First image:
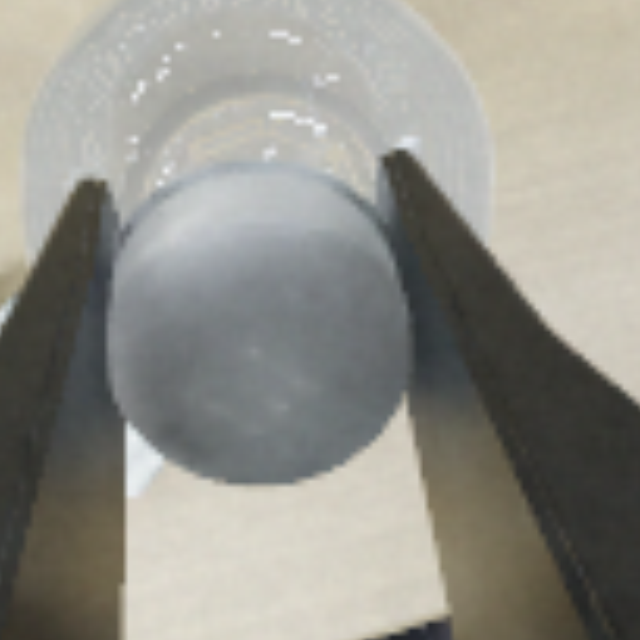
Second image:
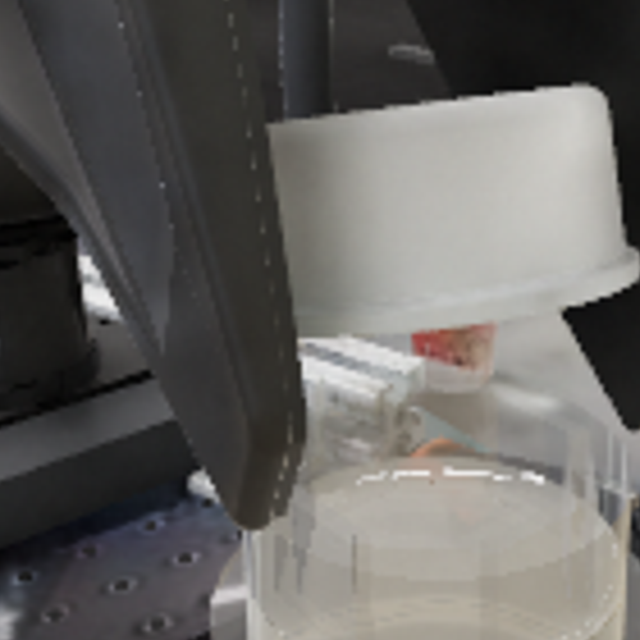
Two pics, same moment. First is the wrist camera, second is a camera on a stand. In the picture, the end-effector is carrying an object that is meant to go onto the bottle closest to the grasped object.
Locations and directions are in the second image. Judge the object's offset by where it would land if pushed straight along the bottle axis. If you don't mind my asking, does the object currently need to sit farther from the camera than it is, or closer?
closer
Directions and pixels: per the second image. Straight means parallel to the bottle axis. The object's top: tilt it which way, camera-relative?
Toward the camera.
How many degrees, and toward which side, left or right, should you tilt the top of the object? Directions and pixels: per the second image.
6 degrees, right
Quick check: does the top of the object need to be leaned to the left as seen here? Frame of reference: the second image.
No.
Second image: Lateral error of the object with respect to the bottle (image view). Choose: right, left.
Left
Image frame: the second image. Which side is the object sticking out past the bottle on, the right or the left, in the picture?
left
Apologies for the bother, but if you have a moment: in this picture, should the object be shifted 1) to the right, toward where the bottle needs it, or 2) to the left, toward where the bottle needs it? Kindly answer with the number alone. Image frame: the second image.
1
